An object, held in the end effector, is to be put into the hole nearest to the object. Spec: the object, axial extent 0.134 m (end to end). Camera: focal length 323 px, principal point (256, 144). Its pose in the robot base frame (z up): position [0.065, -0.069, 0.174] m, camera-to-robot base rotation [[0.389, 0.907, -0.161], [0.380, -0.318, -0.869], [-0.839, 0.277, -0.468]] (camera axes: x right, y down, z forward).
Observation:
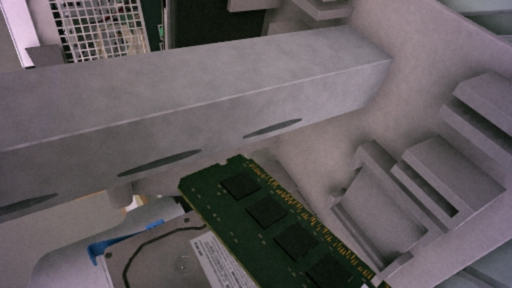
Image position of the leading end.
(210, 166)
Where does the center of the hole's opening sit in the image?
(162, 161)
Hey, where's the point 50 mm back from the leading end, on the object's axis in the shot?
(316, 276)
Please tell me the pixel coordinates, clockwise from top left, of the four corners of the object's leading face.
(176, 179), (240, 153), (239, 155), (176, 182)
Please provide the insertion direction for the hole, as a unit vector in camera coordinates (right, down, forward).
[-0.51, -0.68, 0.52]
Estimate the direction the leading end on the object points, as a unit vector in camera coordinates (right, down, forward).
[-0.66, -0.58, 0.48]
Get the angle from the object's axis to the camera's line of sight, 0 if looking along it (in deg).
58.1°
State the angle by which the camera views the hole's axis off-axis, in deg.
53.0°
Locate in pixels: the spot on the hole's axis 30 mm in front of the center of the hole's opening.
(196, 227)
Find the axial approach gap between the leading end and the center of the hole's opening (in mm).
14.0 mm
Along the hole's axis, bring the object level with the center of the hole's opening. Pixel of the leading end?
(194, 139)
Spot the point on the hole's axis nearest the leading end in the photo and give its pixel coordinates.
(177, 190)
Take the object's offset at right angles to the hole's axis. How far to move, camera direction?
3.0 mm away from the camera.
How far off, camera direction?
3.0 mm too close to the camera.
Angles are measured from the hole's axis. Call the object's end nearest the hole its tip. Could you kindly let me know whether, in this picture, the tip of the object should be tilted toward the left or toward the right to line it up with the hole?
The tip should be tilted toward the right.
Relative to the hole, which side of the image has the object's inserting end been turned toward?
Left
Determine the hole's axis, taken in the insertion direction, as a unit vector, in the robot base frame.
[-0.90, -0.43, 0.00]
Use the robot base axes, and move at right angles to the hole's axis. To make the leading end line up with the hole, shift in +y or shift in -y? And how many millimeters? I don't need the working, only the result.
-y, 6.6 mm
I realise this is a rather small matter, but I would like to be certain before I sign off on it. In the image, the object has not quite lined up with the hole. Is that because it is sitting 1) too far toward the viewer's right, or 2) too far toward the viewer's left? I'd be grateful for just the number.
1
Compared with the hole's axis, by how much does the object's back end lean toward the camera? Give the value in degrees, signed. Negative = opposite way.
0.9
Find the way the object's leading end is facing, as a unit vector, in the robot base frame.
[-0.86, -0.49, 0.17]
